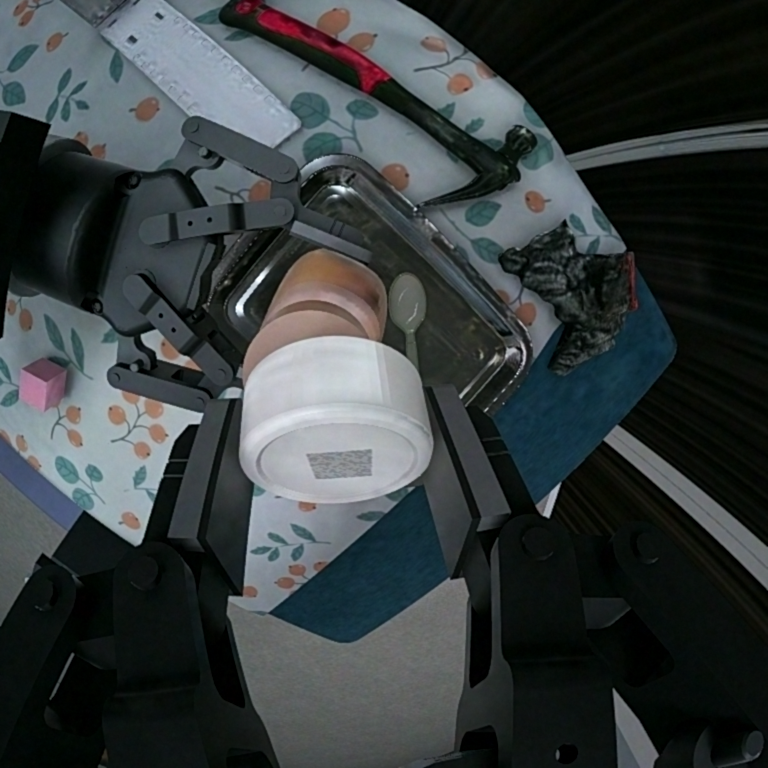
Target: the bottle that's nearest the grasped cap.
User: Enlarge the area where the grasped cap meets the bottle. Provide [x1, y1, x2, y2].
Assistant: [140, 240, 470, 570]
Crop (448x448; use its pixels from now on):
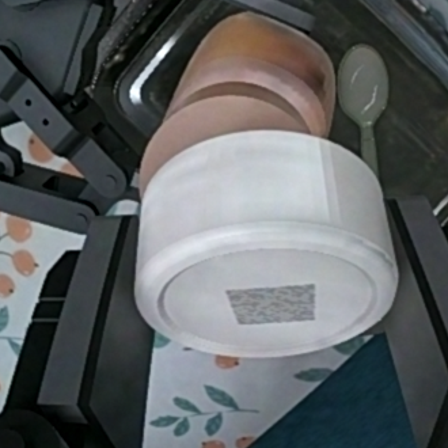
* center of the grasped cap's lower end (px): (262, 216)
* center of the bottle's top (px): (232, 190)
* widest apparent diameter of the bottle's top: 188 px
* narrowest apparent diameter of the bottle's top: 177 px
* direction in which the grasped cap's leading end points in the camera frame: [-0.12, -0.77, 0.63]
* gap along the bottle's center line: 13 mm
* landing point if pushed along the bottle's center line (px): (262, 191)
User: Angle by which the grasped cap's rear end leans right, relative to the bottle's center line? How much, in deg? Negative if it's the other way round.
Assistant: 3
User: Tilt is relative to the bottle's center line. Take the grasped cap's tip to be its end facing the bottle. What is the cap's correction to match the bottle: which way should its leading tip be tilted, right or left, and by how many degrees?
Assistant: Right, 3 degrees
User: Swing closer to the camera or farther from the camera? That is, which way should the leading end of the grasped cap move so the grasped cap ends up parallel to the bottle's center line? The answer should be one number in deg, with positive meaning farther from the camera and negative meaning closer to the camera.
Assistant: 30
